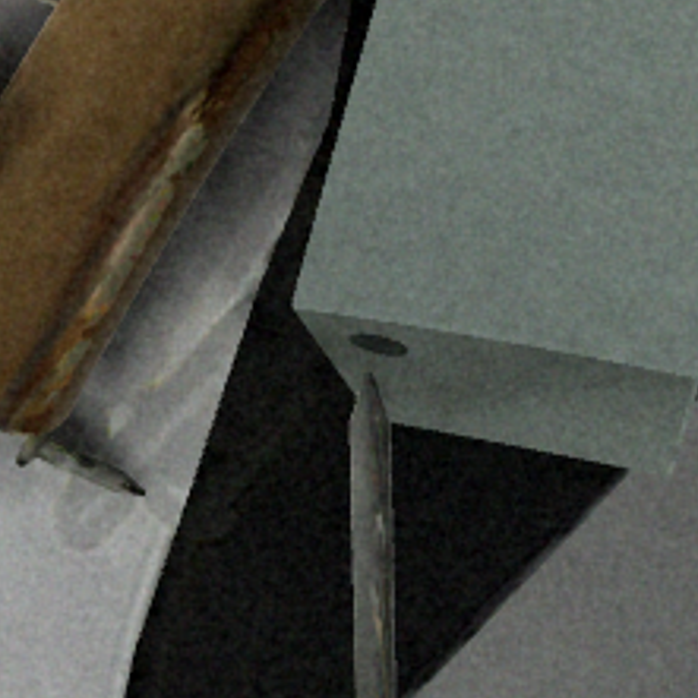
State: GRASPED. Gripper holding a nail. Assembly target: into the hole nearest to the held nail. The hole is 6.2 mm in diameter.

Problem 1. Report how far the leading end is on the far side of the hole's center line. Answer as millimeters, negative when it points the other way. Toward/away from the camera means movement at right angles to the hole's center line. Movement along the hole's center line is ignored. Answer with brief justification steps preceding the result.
Leading end at (368, 372), hole at (378, 344)
Gap along the axis ≈ 2.4 mm
Pushed straight in, it lands at (374, 349)
Its miss has a component of 6.0 px further from the camera
Scale that way ≈ 2.9 px/mm
Offset = 6.0 / 2.9 = 2.1 mm
So: 2.1
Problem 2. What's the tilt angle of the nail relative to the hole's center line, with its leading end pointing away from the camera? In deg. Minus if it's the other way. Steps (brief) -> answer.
If it were straight, the nail would be seen about 74° from end-on
It's seen about 82° from end-on
Its tail end leans 82 - 74 = 8° further from the camera, so its leading end points nearer to the camera
So: -8
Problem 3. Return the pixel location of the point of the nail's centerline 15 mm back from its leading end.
(372, 522)
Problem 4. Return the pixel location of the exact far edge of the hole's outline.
(376, 353)
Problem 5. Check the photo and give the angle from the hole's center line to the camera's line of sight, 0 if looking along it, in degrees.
73 degrees
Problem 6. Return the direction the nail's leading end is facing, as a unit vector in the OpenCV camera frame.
[-0.02, -1.00, -0.08]
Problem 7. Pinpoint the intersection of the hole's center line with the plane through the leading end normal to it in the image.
(373, 367)
